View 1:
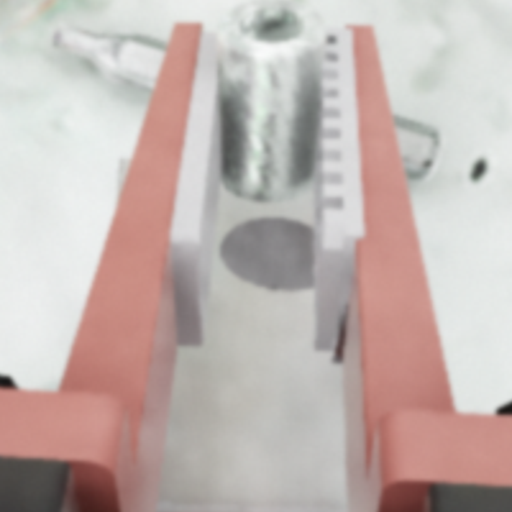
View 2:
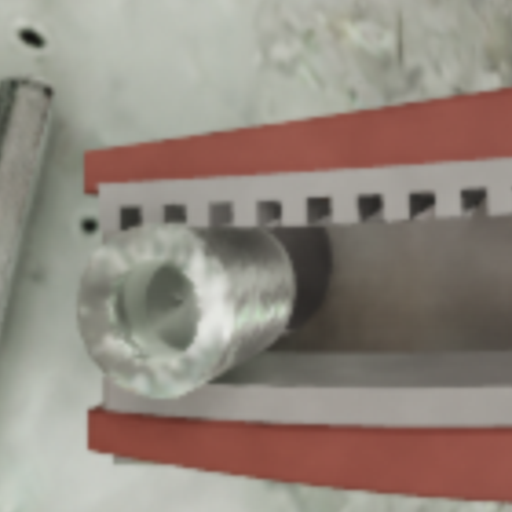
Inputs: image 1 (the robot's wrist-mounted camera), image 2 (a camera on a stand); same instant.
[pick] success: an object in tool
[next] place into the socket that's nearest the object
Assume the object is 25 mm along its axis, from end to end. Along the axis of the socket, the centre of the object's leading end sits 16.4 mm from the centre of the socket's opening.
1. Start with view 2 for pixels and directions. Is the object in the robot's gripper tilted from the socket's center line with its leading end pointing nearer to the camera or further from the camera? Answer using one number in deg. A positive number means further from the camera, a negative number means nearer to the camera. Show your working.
Leading end at [238, 288]
20 mm back along its center line: [176, 306]
If it were straight, that would be at [148, 283]
The difference has a component of 29.1 px nearer to the camera
At about 10.63 px/mm, that's 29.1 / 10.63 = 2.7 mm
Its back end leans asin(2.7 / 20) = 8° that way, so its leading end points further from the camera
Final answer: 8

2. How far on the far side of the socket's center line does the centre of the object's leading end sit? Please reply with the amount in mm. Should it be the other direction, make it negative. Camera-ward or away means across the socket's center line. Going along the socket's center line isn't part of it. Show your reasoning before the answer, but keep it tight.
View 2: leading end at [238, 288], socket at [269, 262]
View 1: leading end at [268, 175], socket at [279, 254]
Let g be the gap along the axis, d the offset away from view 2's camera, and s the offset downward in view 2
s ≈ 3.3 mm
In view 2 it looks 2.8 mm out along the axis: 0.35 g + 0.94 d - 0.04 s = 2.8
In view 1 it looks 10.8 mm out along the axis: 0.77 g + 0.63 d + 0.01 s = 10.8
Solving: g = 16.4 mm, d = -3.0 mm
Final answer: -3.0

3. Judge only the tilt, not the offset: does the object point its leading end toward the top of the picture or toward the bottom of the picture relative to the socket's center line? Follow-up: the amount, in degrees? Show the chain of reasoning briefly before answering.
Leading end at [238, 288]
20 mm back along its center line: [176, 306]
If it were straight, that would be at [148, 283]
The difference has a component of 19.4 px toward the bottom of the picture
At about 11.97 px/mm, that's 19.4 / 11.97 = 1.6 mm
Its back end leans asin(1.6 / 20) = 5° that way, so its leading end points toward the top of the picture
Final answer: 5° up

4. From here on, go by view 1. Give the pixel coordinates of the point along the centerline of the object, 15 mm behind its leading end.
[270, 90]

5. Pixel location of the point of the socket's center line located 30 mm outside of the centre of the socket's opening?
[306, 85]

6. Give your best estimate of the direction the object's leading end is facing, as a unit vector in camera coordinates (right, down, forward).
[0.04, 0.71, 0.70]

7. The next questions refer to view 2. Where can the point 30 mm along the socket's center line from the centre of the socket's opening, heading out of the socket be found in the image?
[157, 246]

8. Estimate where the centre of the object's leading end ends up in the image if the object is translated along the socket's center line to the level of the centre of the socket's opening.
[288, 290]

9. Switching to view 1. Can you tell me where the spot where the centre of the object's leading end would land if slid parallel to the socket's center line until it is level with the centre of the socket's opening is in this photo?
[255, 263]

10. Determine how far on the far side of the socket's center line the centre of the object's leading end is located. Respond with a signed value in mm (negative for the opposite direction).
-2.9
